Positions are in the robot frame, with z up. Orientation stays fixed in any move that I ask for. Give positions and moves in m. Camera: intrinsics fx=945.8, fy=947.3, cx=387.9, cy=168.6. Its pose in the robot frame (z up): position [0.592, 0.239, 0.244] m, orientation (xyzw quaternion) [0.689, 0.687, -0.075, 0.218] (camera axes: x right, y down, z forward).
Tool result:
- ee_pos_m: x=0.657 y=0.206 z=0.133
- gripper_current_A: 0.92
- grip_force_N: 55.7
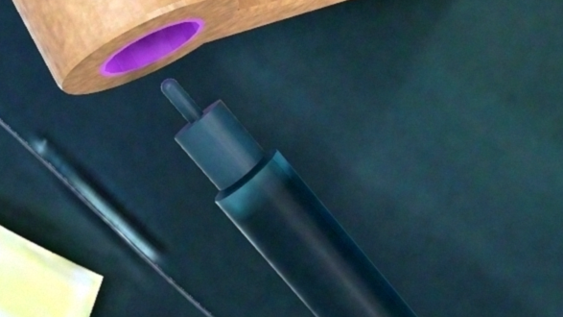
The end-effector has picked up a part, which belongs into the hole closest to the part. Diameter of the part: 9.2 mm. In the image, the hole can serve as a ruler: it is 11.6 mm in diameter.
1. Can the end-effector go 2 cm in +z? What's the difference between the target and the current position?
x=0.000 y=0.000 z=0.020
